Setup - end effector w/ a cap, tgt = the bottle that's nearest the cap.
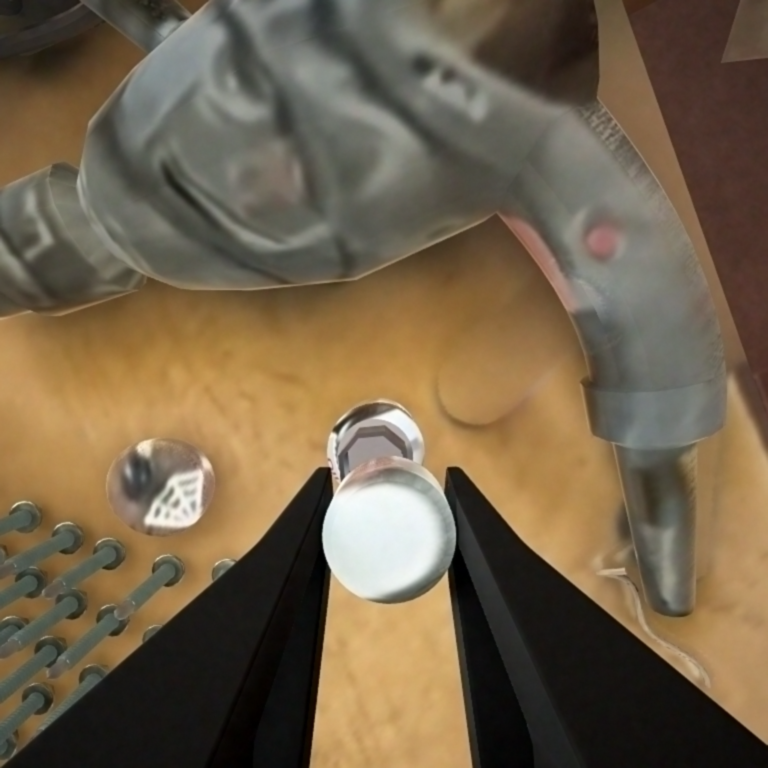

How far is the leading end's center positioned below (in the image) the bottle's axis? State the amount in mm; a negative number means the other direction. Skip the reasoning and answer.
+5.4
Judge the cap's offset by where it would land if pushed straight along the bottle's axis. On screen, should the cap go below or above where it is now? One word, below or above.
above
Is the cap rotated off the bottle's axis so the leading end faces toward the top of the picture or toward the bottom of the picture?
down
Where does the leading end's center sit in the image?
x=389, y=513
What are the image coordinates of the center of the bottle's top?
x=373, y=466
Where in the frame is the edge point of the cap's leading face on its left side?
x=331, y=513
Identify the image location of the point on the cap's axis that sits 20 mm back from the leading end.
x=388, y=538
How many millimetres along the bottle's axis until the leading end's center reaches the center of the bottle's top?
Hard to tell when looking along the axis: about 23 to 38 mm. A side view would settle it.
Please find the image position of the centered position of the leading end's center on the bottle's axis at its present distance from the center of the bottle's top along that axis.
x=370, y=490
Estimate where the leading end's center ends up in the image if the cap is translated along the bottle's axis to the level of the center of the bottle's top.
x=389, y=485
